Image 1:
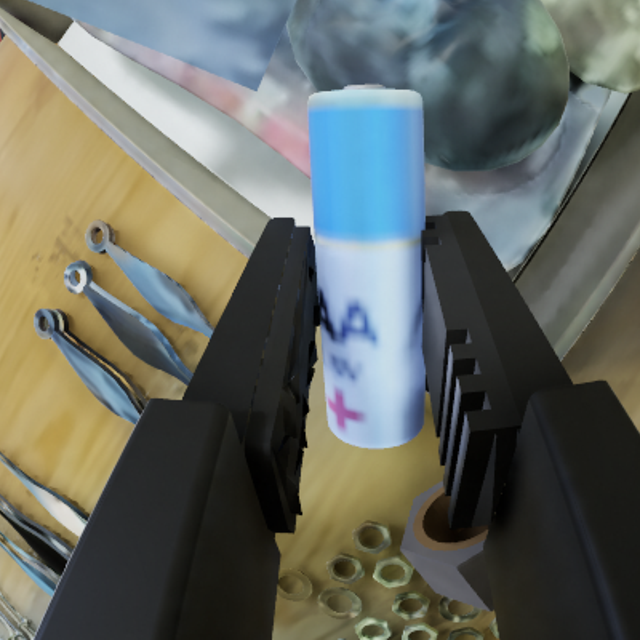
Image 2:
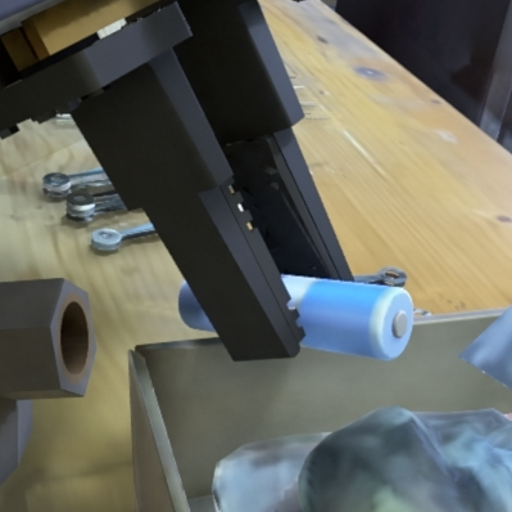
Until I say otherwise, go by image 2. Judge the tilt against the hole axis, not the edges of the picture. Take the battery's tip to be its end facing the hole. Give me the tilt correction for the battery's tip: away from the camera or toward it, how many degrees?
Toward the camera, 26°
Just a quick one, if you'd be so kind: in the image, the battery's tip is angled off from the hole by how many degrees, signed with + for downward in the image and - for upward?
-10°
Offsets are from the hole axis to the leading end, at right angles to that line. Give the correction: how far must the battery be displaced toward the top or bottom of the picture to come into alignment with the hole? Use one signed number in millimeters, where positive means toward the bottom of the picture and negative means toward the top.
+7.5 mm
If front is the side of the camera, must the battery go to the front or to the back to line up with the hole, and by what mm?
To the back, 1.0 mm.
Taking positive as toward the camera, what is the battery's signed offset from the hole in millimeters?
+1.0 mm
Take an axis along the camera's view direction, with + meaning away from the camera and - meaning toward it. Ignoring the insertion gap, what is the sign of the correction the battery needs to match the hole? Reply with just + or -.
+
